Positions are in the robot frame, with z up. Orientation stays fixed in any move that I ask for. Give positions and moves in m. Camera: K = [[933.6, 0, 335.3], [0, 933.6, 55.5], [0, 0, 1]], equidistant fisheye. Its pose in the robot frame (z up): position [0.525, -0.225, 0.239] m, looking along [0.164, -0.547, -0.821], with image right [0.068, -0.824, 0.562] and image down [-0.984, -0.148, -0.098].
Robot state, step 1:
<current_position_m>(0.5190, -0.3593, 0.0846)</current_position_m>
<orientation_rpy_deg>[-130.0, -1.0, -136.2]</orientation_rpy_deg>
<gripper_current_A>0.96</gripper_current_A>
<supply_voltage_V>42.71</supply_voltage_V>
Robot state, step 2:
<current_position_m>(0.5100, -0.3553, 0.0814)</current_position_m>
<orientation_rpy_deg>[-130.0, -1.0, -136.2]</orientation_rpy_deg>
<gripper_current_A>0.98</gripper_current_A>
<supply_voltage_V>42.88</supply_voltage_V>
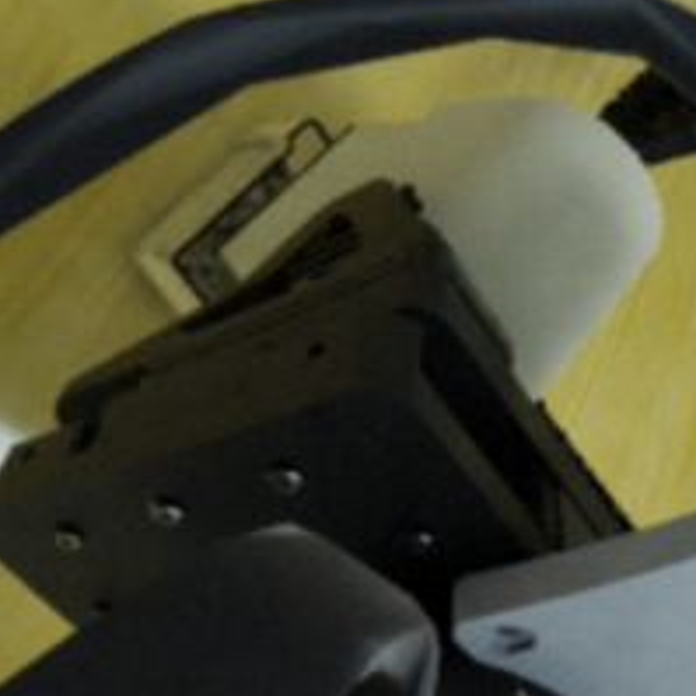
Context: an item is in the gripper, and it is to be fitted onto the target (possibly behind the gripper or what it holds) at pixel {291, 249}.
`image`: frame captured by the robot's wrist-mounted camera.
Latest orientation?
[-130.0, -1.0, -136.2]
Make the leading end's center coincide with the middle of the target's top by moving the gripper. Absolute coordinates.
(0.5107, -0.3508, 0.0656)
